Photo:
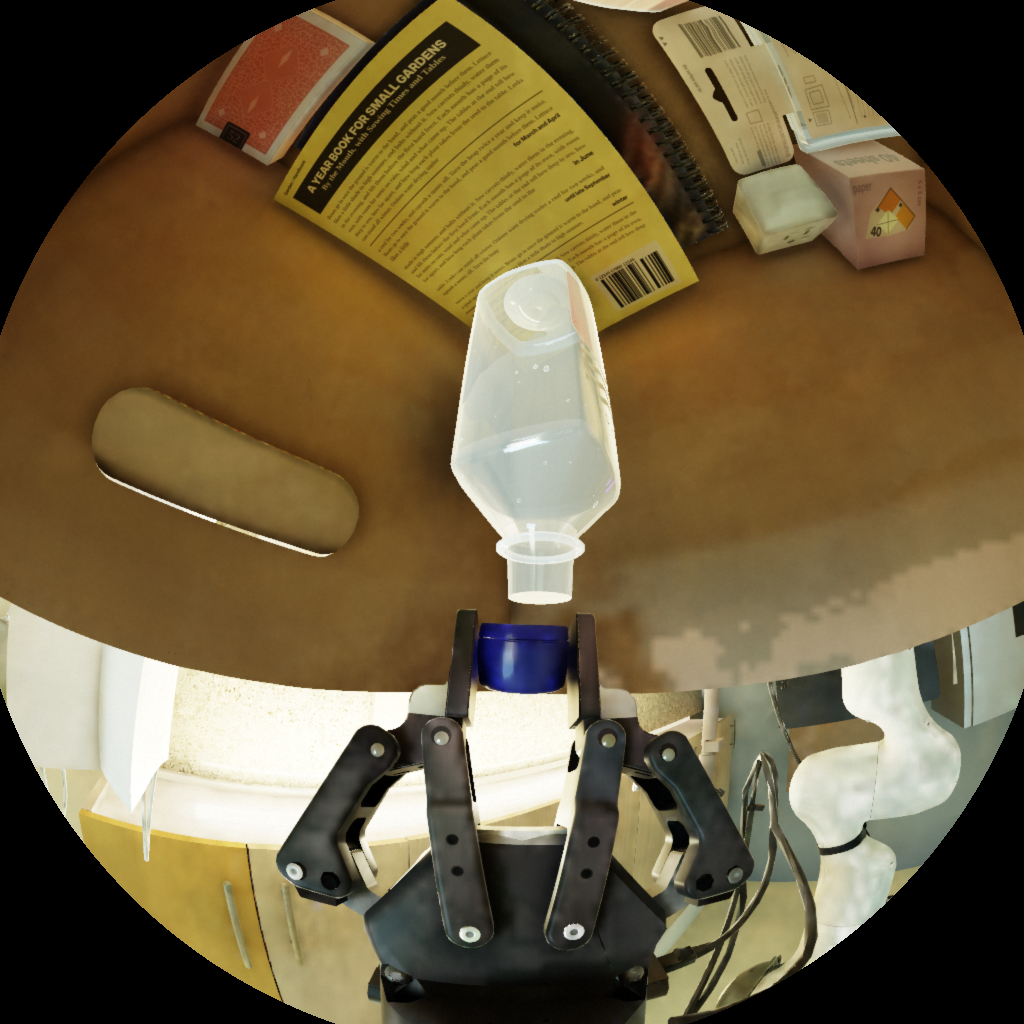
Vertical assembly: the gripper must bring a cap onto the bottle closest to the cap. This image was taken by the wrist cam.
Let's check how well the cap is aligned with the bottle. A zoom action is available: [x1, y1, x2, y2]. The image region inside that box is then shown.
[430, 580, 620, 770]
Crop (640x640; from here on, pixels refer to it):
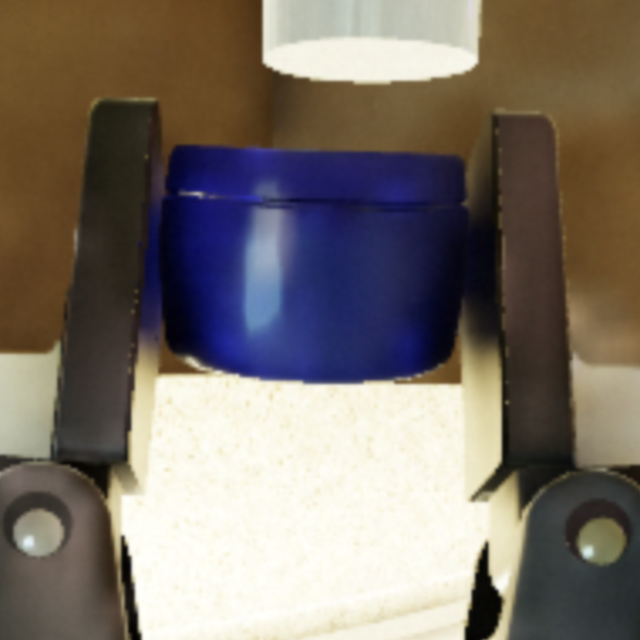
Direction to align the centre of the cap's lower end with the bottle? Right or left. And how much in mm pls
Right, 5.3 mm
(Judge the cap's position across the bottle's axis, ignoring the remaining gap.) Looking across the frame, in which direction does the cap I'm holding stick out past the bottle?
To the left.
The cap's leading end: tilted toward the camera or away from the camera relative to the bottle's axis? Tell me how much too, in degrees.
Toward, 7°
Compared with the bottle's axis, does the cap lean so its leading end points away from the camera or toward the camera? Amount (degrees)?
Toward, 7°
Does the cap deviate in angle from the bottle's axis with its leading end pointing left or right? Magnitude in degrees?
Right, 1°
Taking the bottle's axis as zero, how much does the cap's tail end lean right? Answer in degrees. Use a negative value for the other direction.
-1
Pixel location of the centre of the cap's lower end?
(317, 151)
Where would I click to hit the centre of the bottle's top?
(370, 62)
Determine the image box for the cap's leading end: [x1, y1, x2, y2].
[169, 144, 464, 154]
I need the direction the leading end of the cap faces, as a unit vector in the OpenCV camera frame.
[0.04, -0.95, 0.30]
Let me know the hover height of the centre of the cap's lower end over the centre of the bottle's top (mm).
10.1 mm
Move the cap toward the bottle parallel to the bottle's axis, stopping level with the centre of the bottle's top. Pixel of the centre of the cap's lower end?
(319, 55)
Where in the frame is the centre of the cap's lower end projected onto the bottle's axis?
(368, 155)
